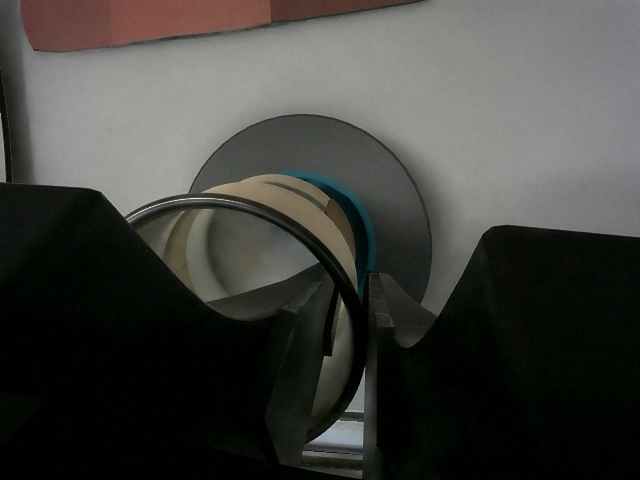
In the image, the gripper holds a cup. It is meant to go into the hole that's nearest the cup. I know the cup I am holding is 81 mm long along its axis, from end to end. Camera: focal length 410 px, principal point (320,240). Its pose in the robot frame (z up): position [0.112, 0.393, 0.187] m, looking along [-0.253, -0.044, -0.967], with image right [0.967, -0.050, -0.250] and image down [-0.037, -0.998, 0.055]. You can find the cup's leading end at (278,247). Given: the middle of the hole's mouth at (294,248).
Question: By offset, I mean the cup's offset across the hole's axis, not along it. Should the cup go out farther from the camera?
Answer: No

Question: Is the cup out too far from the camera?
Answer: Yes

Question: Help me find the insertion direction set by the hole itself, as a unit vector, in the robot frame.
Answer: [0.00, 0.00, -1.00]

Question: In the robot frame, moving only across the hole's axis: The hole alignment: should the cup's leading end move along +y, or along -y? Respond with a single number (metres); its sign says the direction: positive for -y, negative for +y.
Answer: 0.0016

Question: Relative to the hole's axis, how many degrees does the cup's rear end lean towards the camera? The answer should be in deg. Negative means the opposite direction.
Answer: 5

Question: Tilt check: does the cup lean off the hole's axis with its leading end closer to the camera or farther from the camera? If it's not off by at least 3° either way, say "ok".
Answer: Farther

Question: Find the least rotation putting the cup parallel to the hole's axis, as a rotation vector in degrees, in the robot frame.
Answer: [-14, -7, 0]

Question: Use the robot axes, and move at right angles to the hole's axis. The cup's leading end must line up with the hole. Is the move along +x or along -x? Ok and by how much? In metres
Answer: +x, 0.0035 m

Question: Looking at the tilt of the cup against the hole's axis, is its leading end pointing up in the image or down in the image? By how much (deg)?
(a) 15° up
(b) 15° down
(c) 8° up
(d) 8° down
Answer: a

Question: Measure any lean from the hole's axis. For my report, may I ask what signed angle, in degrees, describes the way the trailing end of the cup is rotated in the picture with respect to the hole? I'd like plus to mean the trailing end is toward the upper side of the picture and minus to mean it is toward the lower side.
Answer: -15°

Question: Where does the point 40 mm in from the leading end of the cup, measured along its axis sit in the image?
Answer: (255,282)

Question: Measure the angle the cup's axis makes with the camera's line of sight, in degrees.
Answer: 22°

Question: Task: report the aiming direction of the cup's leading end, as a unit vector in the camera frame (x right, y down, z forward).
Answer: [0.11, -0.29, 0.95]

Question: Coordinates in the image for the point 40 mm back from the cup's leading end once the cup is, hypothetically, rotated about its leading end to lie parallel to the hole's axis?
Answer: (239,255)

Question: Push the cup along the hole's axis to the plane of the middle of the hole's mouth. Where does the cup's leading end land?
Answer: (287,245)

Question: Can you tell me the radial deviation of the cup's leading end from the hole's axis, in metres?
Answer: 0.0039 m
